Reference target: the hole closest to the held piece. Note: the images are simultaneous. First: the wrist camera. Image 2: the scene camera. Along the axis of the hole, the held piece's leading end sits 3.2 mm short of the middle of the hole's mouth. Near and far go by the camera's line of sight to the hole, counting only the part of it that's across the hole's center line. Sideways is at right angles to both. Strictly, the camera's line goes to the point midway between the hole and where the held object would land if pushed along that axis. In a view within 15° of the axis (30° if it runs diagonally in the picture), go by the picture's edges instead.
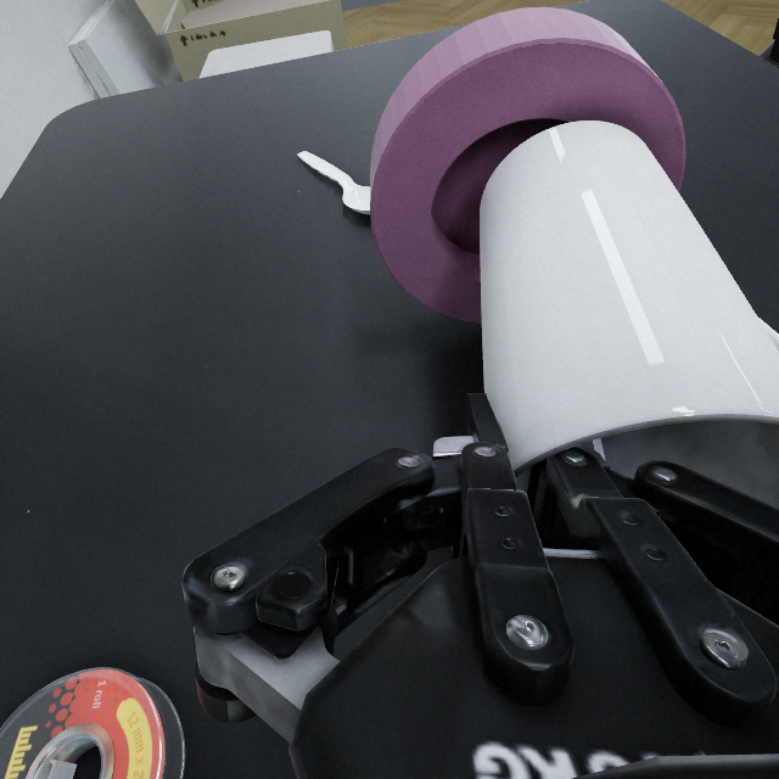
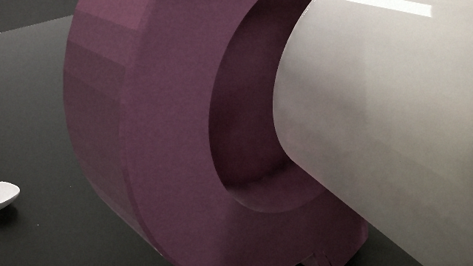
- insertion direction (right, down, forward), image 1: [-0.02, -0.77, 0.64]
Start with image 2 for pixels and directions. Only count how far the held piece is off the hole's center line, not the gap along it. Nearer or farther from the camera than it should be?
farther
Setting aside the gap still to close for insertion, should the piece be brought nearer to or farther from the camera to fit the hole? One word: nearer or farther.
nearer
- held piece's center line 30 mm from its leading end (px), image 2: (434, 105)
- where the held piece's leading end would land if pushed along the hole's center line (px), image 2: (343, 68)
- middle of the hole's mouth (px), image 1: (522, 213)
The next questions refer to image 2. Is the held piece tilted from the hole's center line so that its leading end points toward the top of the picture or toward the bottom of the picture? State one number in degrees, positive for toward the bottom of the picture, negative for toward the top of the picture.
-6
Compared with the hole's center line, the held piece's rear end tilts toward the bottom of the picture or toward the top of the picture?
down
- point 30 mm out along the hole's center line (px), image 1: (536, 256)
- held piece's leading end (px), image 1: (563, 200)
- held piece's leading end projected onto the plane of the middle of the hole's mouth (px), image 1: (562, 196)
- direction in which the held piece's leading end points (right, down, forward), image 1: [0.00, -0.83, 0.56]
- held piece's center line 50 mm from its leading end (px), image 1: (589, 288)
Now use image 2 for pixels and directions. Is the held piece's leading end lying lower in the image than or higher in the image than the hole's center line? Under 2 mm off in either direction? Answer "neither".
higher
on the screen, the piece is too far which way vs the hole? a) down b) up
b
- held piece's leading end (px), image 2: (351, 70)
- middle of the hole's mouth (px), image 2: (309, 97)
